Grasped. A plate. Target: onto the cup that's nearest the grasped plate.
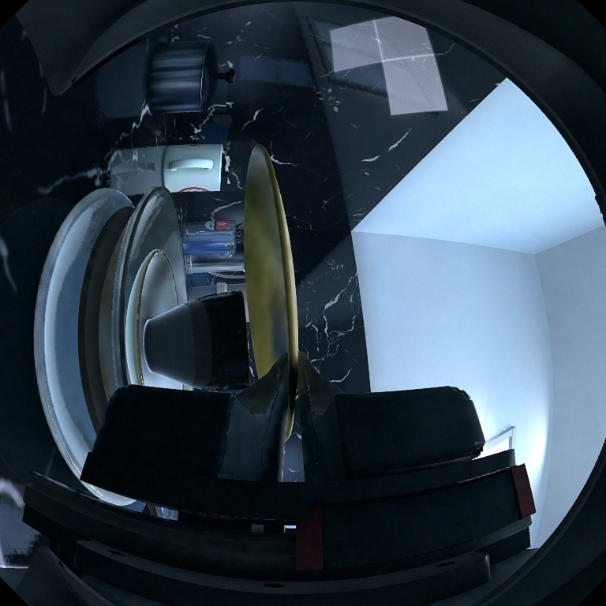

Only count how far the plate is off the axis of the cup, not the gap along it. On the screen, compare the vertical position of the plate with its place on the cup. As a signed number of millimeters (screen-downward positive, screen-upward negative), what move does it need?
+36.2 mm
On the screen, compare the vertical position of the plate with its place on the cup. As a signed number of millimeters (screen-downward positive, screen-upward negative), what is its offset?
-36.2 mm
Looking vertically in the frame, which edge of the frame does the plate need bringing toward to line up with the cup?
The bottom edge
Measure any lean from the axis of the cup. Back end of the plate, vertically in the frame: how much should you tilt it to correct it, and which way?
3°, down
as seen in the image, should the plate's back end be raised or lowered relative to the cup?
it should be lowered.
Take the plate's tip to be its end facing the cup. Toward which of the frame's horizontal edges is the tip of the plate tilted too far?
Toward the bottom edge
